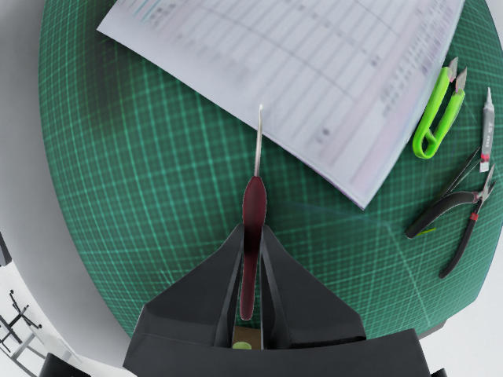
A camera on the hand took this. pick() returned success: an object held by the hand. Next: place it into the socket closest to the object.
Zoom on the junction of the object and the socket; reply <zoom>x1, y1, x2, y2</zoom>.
<zoom>180, 277, 280, 377</zoom>
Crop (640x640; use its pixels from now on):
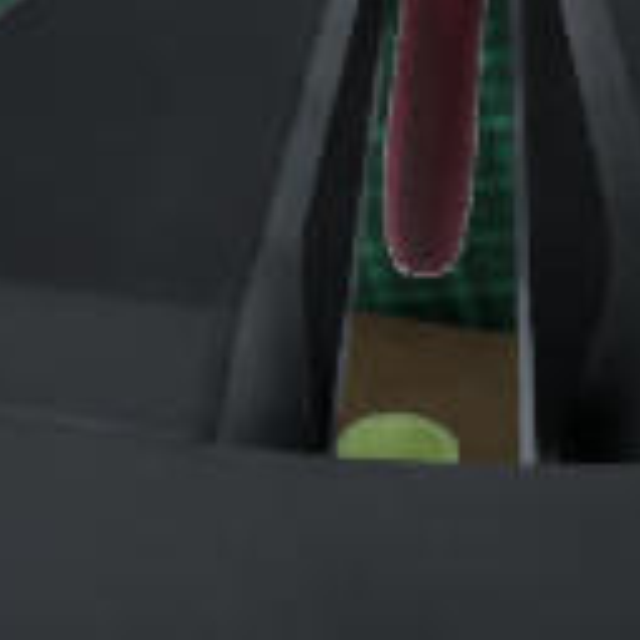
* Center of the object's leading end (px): [423, 266]
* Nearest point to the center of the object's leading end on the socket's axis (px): [403, 311]
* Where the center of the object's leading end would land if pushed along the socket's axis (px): [415, 409]
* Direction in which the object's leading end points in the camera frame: [-0.06, 0.96, 0.26]
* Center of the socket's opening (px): [397, 452]
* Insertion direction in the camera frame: [-0.05, 0.96, 0.27]
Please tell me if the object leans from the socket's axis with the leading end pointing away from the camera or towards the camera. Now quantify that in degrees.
Towards, 0.2°
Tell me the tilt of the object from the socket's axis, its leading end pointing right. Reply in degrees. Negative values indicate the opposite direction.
-1.0
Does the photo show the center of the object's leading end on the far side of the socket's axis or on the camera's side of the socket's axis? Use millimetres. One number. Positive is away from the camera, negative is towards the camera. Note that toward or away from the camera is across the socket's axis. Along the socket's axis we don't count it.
+7
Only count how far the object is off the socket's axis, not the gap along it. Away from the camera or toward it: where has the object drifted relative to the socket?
Away from it
